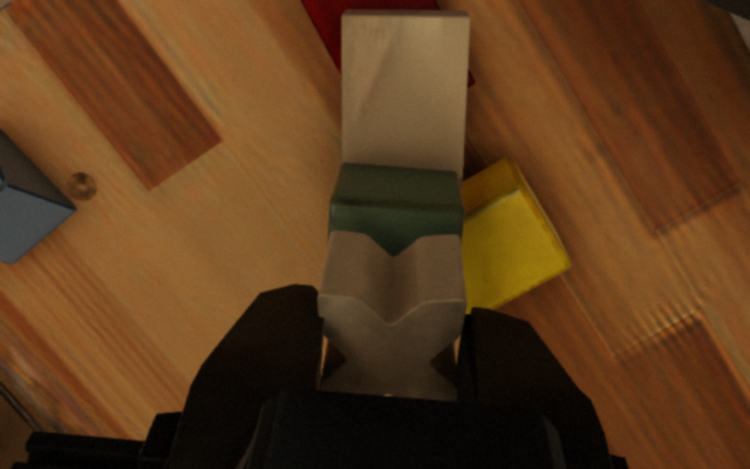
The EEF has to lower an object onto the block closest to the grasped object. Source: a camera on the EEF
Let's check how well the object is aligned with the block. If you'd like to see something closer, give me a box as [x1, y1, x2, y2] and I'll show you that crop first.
[200, 80, 550, 430]
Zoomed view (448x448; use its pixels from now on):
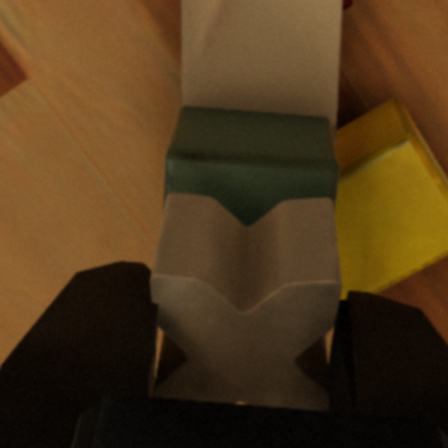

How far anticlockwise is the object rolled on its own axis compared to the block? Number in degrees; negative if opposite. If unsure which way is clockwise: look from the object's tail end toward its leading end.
3

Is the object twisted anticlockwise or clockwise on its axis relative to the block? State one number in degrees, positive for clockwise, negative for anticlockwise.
-3

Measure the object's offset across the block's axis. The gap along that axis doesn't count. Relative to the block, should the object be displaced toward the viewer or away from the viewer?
Away from the viewer

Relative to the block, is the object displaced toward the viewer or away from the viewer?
Toward the viewer

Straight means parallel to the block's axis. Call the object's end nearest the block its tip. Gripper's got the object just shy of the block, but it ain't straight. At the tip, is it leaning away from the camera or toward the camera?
Toward

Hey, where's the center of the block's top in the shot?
[246, 240]

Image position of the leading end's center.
[246, 266]

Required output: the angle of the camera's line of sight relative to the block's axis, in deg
23 deg

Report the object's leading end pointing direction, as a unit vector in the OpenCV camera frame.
[0.04, -0.44, 0.90]

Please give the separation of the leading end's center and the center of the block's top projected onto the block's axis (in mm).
18.7 mm

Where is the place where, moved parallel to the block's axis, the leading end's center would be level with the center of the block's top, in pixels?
[247, 221]

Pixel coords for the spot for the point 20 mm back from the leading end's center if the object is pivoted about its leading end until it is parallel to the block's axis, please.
[245, 327]

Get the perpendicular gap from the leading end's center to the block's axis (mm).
3.5 mm
